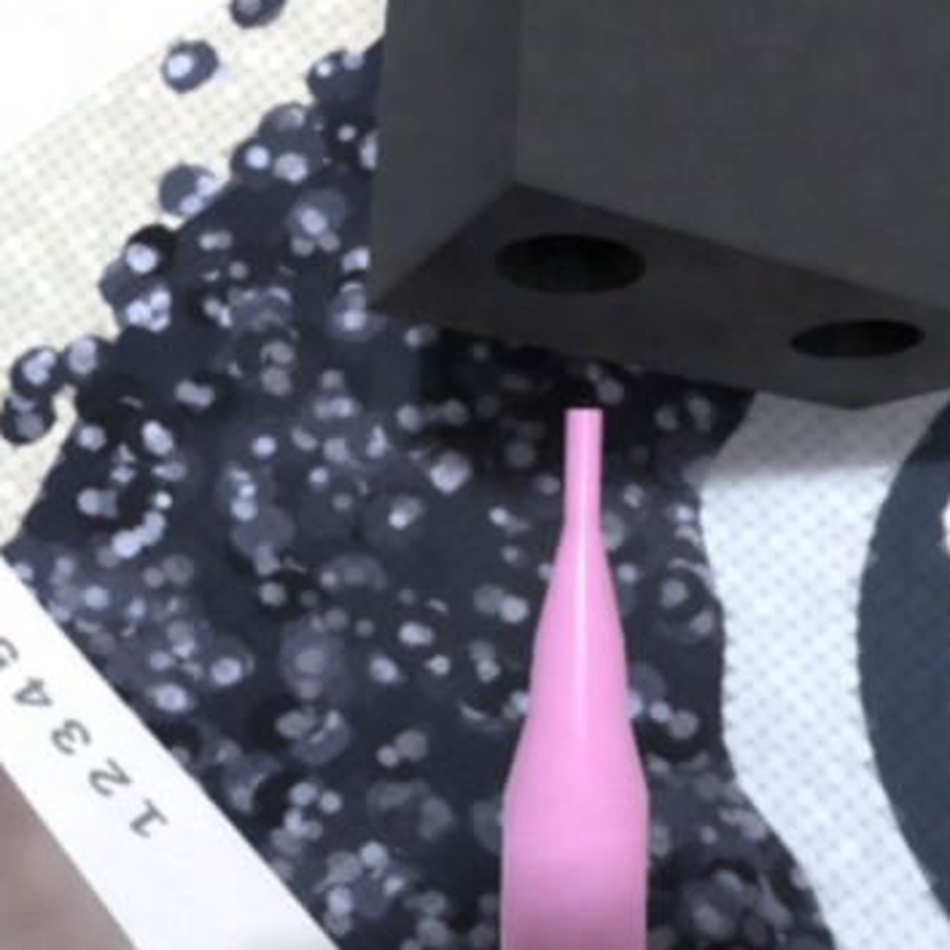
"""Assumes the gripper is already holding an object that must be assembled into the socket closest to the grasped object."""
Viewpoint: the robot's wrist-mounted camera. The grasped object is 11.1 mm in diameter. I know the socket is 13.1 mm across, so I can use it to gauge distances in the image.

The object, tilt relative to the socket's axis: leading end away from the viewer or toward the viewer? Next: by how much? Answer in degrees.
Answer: toward, 5.7°
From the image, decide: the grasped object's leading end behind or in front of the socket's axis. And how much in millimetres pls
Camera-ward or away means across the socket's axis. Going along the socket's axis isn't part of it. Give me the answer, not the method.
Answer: in front, 3.1 mm
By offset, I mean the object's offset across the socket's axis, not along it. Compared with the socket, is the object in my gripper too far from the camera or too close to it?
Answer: It's too close to the camera.
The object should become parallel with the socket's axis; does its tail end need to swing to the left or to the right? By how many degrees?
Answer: left, 0.9°
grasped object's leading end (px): (584, 411)
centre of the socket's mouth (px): (569, 266)
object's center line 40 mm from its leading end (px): (574, 926)
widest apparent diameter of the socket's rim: 155 px
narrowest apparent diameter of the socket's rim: 60 px
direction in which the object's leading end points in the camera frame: [0.02, -1.00, 0.05]
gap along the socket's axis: 13.3 mm
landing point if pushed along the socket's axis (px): (589, 252)
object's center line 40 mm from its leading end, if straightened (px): (566, 947)
